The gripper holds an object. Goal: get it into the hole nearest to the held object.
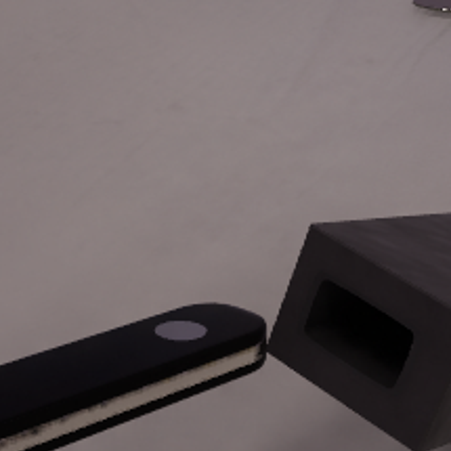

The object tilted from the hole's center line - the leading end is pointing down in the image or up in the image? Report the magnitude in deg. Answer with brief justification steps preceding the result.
Leading end at (251, 327)
30 mm back along its center line: (65, 392)
If it were straight, that would be at (79, 358)
The difference has a component of 31.3 px down in the image
At about 9.0 px/mm, that's 31.3 / 9.0 = 3.5 mm
Its back end leans asin(3.5 / 30) = 7° that way, so its leading end points up in the image
Final answer: Up, 7°
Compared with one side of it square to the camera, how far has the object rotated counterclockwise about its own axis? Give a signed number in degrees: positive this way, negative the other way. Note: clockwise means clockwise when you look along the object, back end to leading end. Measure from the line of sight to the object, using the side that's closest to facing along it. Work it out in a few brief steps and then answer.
Across its leading end, its midline runs from (250, 347) to (251, 307)
Square to the camera, that would run from (258, 347) to (243, 307)
So it's rolled about 30° clockwise
Final answer: -30
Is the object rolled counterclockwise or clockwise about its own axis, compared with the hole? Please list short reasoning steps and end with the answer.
Across its leading end, its midline runs from (250, 347) to (251, 307)
Matched to the hole, that would run from (246, 345) to (255, 309)
So it's rolled about 13° counterclockwise
Final answer: Counterclockwise
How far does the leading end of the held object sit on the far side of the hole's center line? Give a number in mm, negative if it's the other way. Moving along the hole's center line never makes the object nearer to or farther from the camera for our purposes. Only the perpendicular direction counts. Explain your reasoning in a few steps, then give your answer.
Leading end at (251, 327), hole at (357, 333)
Gap along the axis ≈ 16.1 mm
Pushed straight in, it lands at (323, 314)
Its miss has a component of 29.3 px away from the camera
Scale that way ≈ 5.87 px/mm
Offset = 29.3 / 5.87 = 5.0 mm
Final answer: 5.0
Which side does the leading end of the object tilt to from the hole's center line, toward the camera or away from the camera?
Toward
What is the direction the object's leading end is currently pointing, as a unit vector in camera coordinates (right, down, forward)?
[0.67, -0.24, 0.71]
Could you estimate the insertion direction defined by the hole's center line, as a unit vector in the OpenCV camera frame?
[0.60, -0.11, 0.79]
